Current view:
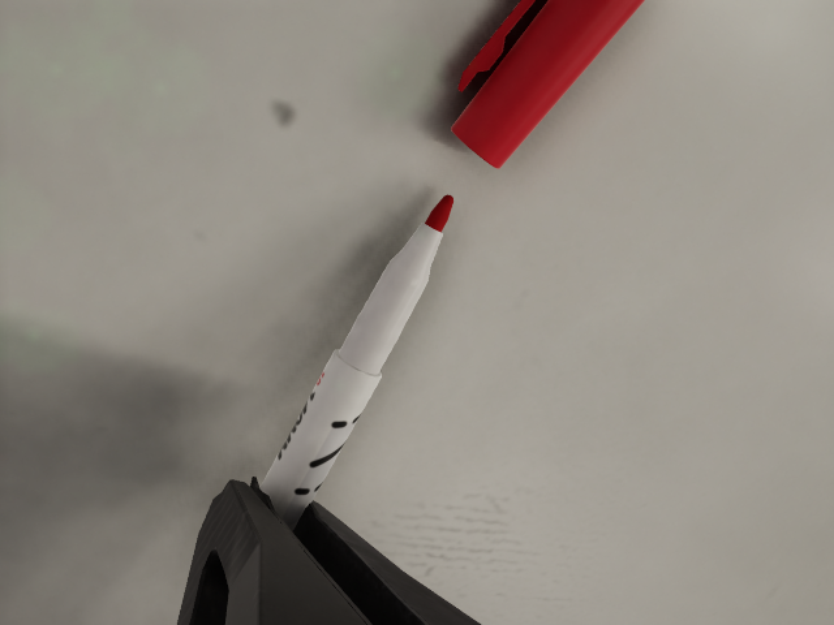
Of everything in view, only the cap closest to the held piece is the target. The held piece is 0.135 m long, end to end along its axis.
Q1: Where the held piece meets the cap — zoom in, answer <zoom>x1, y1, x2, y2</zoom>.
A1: <zoom>230, 50, 540, 360</zoom>
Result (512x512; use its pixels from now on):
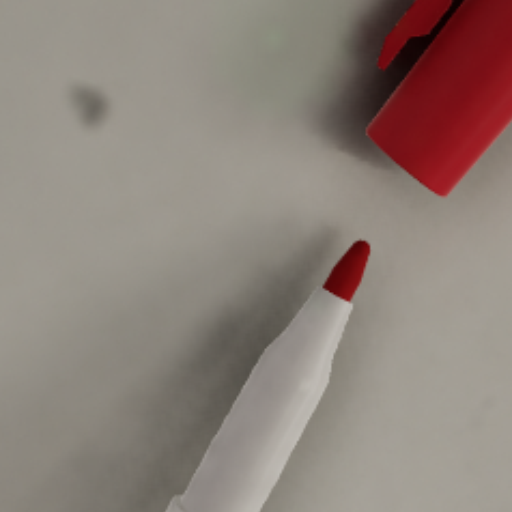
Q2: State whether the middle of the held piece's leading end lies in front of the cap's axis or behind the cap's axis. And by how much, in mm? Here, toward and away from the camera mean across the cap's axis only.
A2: Unclear from this view: somewhere between 8.0 mm in front and 5.0 mm behind. A closer look or another angle would help.
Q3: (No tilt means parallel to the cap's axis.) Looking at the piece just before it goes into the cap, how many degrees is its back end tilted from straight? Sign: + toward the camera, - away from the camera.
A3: +8°
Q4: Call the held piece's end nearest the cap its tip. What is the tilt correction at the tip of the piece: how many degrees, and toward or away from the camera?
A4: 8° toward the camera
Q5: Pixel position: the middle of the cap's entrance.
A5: (404, 165)
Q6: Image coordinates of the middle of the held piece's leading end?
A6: (365, 240)
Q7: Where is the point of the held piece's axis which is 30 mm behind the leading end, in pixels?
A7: (235, 478)
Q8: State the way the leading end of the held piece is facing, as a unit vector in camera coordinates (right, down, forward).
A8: [0.48, -0.86, -0.16]
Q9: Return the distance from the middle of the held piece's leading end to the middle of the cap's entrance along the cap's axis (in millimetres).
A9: 9.0 mm
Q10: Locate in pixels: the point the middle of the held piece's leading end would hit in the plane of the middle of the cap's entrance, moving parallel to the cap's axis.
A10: (419, 174)
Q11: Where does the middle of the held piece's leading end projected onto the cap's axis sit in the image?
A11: (349, 232)
